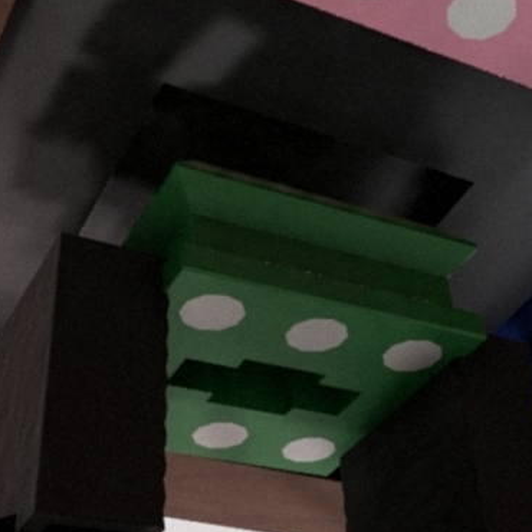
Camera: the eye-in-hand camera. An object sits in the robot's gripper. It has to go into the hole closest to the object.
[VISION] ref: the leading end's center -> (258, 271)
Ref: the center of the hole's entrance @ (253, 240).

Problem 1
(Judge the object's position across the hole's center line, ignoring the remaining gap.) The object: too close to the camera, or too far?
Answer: Too close
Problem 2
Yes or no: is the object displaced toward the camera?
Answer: Yes
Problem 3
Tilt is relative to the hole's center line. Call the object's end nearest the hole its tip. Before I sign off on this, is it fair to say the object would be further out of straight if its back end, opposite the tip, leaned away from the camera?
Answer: Yes
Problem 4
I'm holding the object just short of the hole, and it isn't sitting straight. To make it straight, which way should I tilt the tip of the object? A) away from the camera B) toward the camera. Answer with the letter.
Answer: A
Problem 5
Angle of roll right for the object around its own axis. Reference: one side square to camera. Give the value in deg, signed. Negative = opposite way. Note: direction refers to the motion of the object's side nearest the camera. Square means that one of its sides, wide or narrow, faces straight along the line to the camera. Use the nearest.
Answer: 28
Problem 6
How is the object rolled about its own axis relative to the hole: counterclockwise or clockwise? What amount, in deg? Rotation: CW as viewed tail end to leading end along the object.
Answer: clockwise, 1°
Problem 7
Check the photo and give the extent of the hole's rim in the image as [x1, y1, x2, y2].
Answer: [43, 80, 476, 359]
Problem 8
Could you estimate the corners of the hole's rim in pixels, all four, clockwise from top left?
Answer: (162, 80), (476, 182), (321, 359), (43, 295)
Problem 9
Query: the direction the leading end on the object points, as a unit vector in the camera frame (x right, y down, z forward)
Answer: [-0.09, -0.76, 0.64]
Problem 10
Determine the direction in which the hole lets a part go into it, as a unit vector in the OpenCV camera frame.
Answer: [-0.08, -0.72, 0.69]
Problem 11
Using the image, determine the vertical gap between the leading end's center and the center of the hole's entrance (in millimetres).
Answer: 4.1 mm
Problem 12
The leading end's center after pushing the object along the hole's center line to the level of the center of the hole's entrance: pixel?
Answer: (257, 234)
